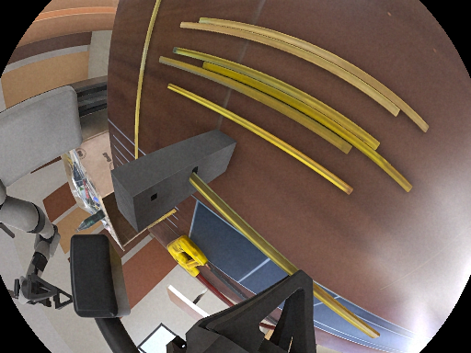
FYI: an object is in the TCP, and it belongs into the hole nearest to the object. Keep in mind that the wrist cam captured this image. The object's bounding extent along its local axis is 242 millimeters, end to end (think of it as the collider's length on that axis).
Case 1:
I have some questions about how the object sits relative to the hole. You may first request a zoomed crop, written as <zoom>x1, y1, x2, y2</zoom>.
<zoom>160, 110, 260, 210</zoom>
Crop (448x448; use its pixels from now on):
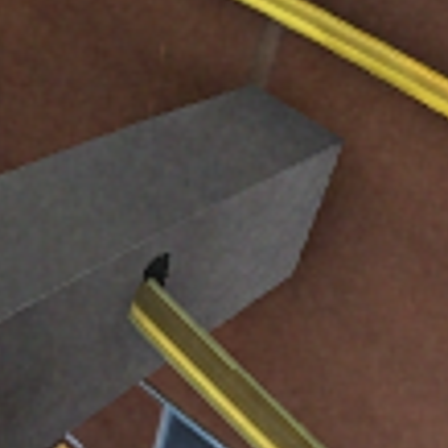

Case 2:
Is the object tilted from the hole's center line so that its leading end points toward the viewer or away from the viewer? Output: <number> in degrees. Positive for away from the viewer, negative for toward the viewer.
1

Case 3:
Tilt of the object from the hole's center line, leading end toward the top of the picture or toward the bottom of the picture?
up

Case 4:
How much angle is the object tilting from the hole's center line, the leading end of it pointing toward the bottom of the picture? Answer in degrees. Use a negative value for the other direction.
-7

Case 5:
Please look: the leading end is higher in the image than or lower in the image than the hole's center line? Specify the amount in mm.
lower, 4.1 mm

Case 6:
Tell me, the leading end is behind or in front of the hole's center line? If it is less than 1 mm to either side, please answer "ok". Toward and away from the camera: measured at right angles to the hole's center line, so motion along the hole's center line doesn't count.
in front

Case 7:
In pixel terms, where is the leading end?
(140, 299)

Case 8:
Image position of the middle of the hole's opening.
(153, 282)

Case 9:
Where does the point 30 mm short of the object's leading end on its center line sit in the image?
(251, 412)

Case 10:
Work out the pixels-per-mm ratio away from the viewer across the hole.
2.2

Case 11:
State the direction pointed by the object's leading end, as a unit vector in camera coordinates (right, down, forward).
[-0.72, -0.64, 0.27]

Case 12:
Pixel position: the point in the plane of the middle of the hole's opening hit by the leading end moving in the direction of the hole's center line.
(135, 296)

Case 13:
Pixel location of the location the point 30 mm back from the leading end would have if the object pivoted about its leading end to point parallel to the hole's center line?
(265, 395)
